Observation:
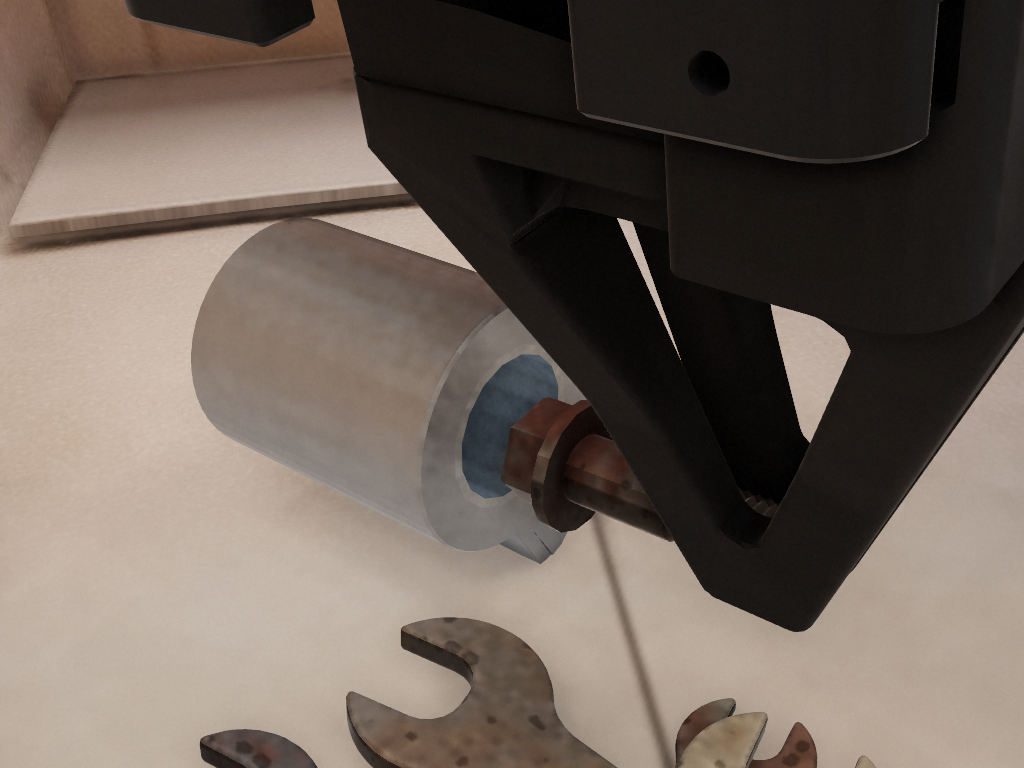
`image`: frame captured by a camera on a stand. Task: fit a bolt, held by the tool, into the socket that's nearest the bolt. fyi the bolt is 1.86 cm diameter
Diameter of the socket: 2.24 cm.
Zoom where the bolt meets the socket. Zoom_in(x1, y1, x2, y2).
zoom_in(370, 240, 710, 580)
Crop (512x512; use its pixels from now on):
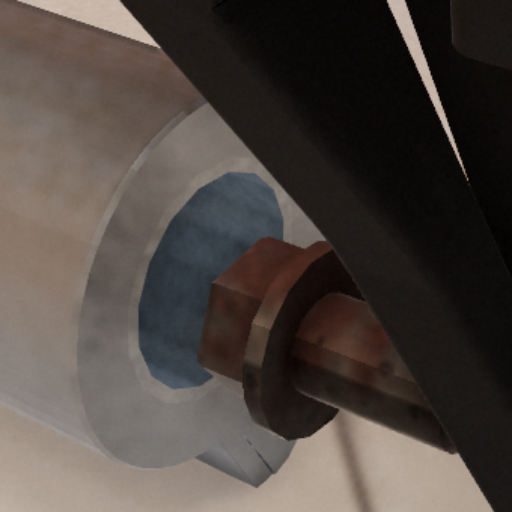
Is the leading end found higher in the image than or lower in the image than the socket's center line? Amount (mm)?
2 mm lower
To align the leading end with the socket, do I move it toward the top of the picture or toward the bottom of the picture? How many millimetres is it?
2 mm up
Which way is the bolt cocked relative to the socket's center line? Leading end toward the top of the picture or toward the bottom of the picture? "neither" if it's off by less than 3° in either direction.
neither
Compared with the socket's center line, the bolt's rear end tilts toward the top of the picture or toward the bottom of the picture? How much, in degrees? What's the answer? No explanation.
1° up
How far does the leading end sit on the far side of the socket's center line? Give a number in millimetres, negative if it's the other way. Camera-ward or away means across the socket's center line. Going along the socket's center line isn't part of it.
-4
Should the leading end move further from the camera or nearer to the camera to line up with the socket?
further
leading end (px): (245, 314)
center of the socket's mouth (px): (213, 281)
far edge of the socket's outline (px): (269, 305)
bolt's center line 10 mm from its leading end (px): (331, 347)
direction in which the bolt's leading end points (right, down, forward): [-0.78, -0.28, 0.56]
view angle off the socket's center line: 57°
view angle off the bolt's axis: 58°
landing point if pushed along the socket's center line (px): (188, 290)
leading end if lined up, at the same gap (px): (270, 304)
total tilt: 2°
